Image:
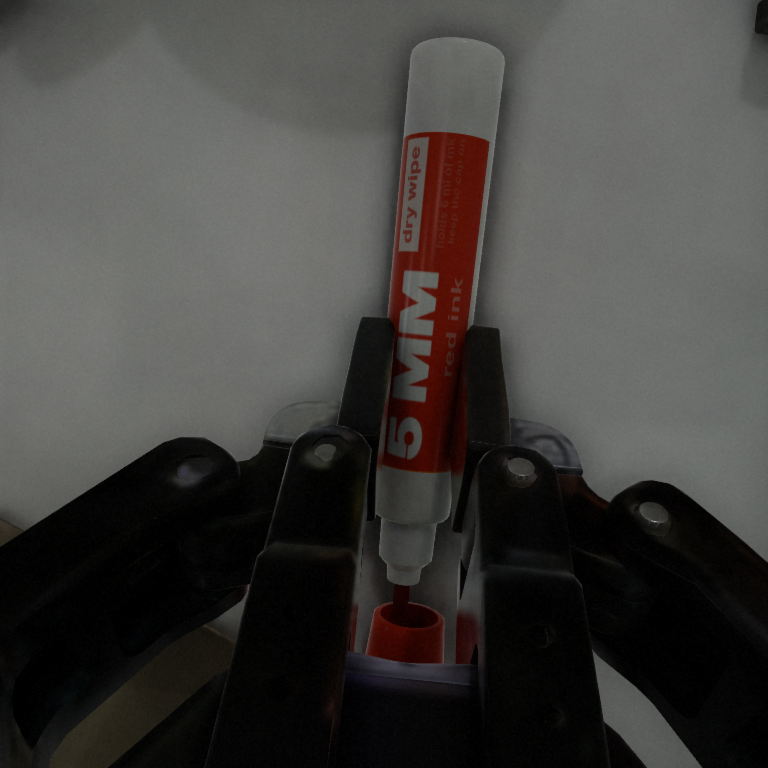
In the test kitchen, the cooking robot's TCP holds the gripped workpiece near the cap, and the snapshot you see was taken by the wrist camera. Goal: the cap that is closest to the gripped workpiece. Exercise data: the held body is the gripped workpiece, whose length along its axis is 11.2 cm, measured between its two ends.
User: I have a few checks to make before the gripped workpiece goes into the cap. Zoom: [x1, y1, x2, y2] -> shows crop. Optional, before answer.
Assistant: [300, 450, 510, 660]
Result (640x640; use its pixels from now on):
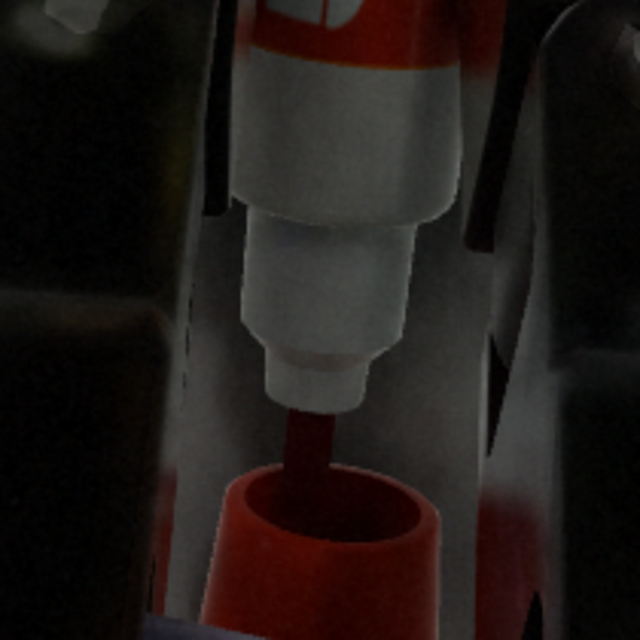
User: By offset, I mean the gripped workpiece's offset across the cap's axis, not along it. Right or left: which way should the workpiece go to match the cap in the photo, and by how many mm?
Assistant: Right, 2.1 mm
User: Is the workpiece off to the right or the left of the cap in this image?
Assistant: The left
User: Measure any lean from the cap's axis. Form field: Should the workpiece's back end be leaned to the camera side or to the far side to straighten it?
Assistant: The back end should be leaned 2° to the far side.
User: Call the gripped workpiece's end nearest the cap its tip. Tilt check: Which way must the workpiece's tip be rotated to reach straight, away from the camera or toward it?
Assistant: The tip must be rotated 2° toward the camera.
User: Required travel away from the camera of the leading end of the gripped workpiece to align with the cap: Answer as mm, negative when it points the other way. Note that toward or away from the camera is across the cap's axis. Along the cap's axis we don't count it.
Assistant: -1.6
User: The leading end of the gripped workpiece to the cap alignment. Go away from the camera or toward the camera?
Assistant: Toward
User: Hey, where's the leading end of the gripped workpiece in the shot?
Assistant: [305, 477]
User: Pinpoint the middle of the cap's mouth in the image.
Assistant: [332, 503]
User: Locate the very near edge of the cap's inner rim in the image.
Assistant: [329, 541]
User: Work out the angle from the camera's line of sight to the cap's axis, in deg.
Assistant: 67°
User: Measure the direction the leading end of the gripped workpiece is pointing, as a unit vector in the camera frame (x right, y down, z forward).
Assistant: [-0.10, 0.99, 0.11]
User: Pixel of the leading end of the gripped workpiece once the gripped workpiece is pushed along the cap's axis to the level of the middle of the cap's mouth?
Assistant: [303, 491]
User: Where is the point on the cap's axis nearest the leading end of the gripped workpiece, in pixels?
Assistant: [334, 490]
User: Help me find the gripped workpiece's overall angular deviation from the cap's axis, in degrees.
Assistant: 2°
